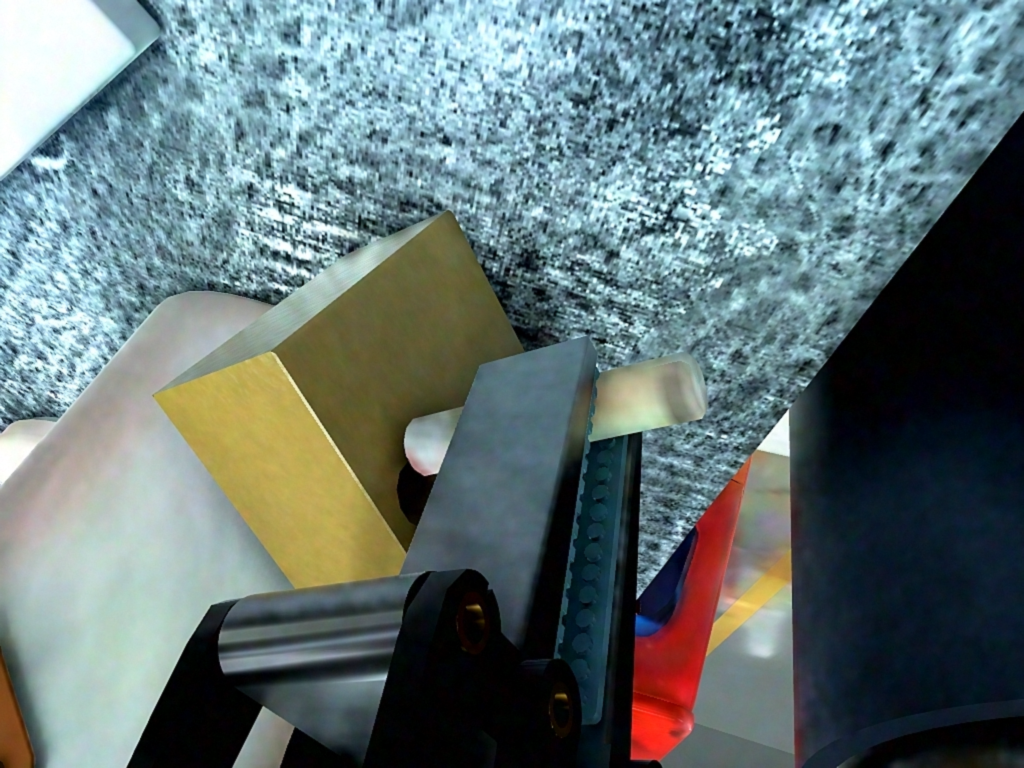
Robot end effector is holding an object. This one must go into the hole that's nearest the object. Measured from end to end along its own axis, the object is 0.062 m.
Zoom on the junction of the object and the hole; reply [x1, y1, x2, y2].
[300, 330, 560, 590]
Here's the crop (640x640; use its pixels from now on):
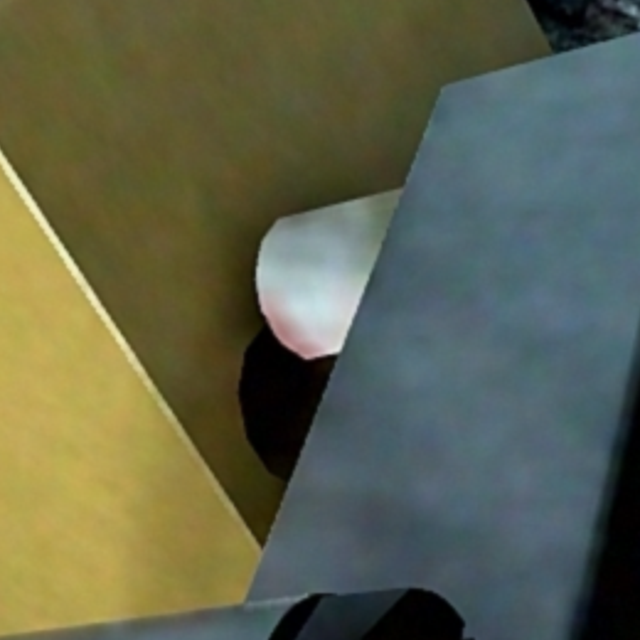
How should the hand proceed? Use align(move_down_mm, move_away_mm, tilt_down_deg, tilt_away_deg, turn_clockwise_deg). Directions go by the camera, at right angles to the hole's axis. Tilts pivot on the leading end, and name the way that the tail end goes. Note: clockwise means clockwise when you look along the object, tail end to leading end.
align(9.7, 0.2, 0, -5, 0)
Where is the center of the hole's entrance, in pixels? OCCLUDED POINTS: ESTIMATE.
[296, 401]
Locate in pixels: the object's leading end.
[291, 289]
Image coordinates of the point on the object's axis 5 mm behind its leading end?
[338, 279]
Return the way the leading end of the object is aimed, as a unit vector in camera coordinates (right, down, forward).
[-0.87, 0.22, 0.45]
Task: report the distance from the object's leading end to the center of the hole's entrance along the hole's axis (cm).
0.20 cm
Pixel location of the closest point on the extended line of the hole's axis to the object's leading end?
[314, 398]
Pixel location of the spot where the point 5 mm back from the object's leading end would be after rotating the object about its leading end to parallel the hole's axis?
[335, 279]
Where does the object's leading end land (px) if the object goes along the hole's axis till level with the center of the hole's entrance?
[274, 293]
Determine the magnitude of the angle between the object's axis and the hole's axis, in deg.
5°
